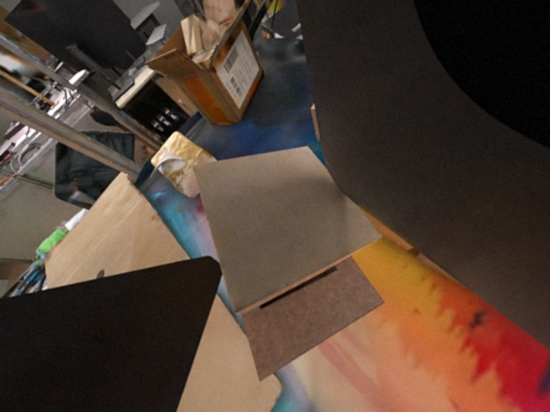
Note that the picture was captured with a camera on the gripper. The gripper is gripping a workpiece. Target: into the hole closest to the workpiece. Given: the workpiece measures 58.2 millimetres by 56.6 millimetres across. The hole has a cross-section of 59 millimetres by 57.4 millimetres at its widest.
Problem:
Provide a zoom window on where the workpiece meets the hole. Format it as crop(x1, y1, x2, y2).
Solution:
crop(150, 170, 390, 410)
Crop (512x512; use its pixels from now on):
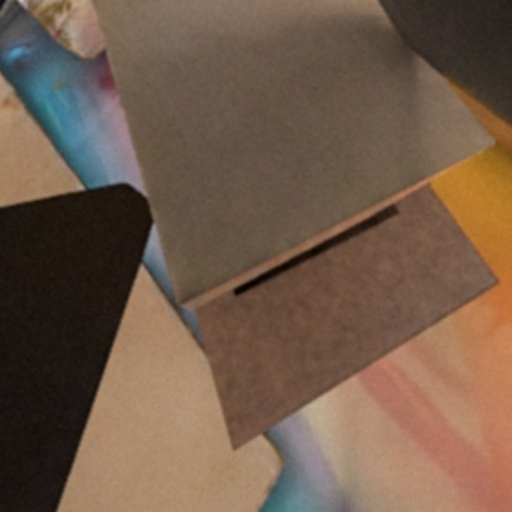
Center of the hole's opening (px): (283, 170)
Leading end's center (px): (247, 171)
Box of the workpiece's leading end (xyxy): [133, 78, 366, 312]
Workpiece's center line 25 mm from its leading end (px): (258, 139)
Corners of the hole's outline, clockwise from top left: (180, 133), (317, 83), (400, 213), (234, 297)
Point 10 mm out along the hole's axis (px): (285, 159)
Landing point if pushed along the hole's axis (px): (248, 181)

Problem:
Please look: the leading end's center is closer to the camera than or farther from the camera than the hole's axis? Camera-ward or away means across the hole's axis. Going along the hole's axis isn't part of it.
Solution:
Closer

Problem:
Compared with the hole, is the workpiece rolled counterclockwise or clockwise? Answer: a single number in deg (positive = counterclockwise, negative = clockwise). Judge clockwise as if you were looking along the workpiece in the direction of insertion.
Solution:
1

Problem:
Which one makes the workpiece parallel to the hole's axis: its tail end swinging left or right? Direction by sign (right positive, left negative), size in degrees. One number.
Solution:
-8
